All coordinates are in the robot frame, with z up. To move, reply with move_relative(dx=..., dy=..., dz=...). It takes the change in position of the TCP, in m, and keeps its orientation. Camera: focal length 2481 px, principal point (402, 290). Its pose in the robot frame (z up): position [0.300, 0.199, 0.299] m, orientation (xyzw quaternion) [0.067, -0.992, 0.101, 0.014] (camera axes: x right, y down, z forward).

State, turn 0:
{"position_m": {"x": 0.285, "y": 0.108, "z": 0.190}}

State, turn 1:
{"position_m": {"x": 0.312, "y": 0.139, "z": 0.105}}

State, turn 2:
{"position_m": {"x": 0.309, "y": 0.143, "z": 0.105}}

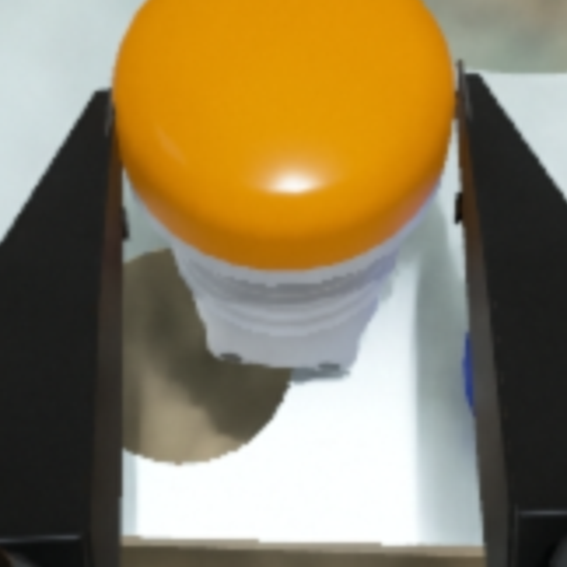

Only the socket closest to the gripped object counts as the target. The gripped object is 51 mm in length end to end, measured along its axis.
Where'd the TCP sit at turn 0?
{"x": 0.285, "y": 0.108, "z": 0.190}
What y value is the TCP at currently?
0.143
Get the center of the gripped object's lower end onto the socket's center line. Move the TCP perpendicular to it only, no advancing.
move_relative(dx=0.010, dy=0.004, dz=0.000)
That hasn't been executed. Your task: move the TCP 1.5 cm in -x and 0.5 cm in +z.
move_relative(dx=-0.015, dy=0.000, dz=0.005)
